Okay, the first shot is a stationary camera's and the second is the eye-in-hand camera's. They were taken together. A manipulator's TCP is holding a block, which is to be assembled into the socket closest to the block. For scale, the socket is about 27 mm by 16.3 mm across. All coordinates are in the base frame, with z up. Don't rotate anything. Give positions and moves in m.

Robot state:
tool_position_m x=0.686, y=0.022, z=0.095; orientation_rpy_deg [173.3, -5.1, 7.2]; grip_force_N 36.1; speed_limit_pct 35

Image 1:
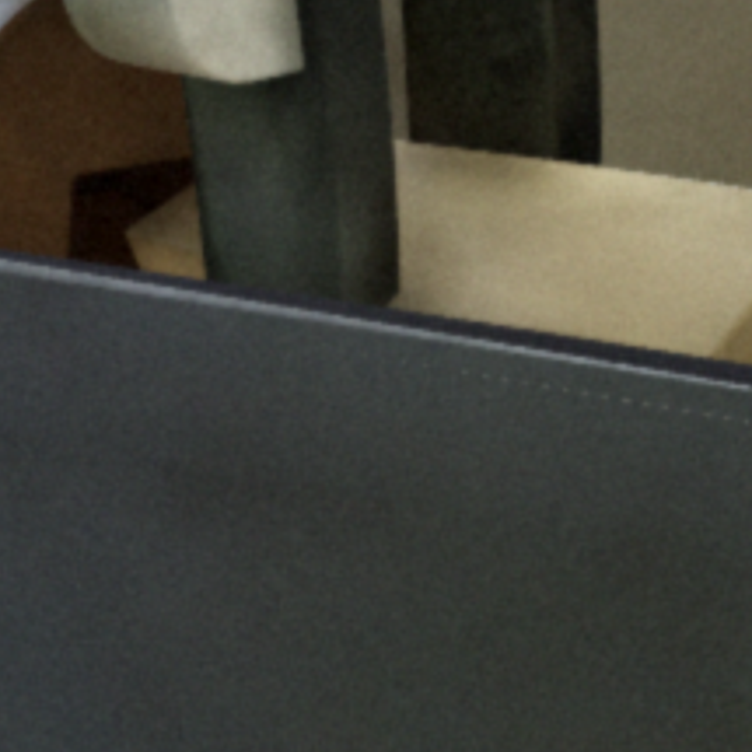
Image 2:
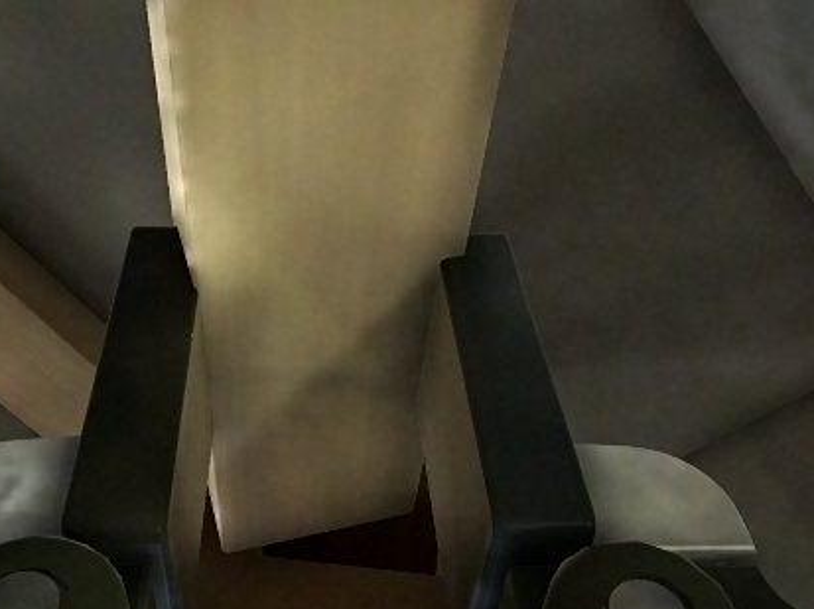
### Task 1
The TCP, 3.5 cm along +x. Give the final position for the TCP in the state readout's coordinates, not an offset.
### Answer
x=0.721, y=0.022, z=0.095
